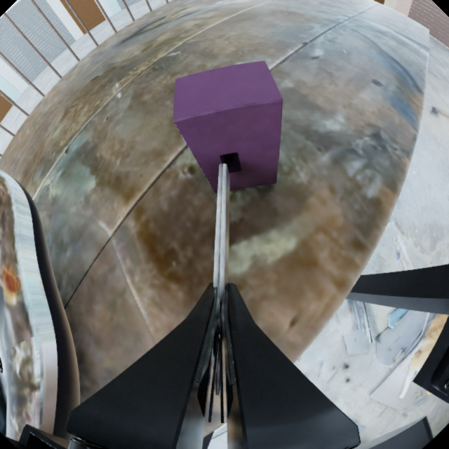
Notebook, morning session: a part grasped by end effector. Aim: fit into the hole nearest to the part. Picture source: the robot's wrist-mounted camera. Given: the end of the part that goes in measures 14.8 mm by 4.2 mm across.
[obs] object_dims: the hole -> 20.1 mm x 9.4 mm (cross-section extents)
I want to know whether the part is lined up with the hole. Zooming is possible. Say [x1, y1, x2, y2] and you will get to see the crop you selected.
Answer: [150, 120, 310, 280]
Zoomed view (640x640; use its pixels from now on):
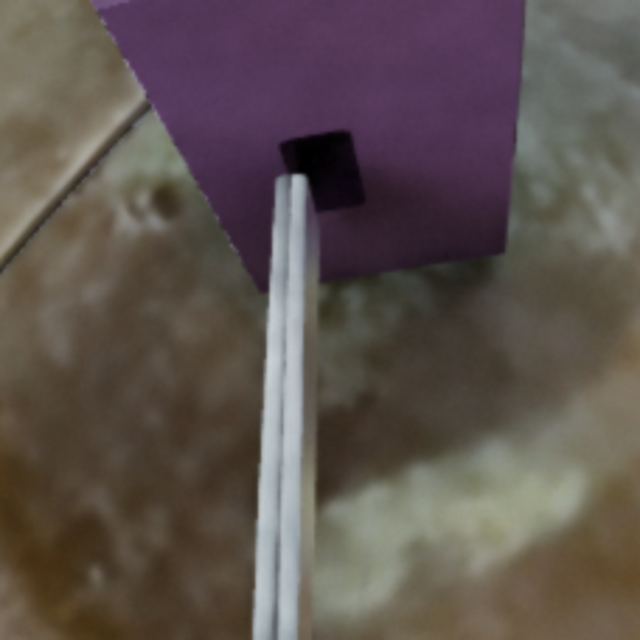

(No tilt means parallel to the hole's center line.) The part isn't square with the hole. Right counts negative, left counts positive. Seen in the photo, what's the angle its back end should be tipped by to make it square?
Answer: -8°

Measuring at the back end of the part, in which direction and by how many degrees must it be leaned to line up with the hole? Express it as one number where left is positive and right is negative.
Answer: -8°

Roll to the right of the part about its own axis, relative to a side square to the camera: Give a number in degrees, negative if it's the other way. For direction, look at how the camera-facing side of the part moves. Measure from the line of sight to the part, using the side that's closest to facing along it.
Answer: -9

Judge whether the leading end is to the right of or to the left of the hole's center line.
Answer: left

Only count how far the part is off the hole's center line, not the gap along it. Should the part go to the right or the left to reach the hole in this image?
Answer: The right
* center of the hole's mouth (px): (325, 175)
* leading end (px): (299, 200)
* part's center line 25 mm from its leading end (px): (292, 377)
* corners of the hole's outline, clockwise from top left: (276, 142), (349, 128), (367, 204), (304, 215)
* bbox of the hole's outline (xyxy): [276, 128, 367, 215]
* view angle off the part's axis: 60°
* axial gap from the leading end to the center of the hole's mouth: 4 mm
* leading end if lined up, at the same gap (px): (328, 197)
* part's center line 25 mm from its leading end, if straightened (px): (320, 375)
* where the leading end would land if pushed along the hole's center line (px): (296, 178)
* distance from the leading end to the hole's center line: 4 mm
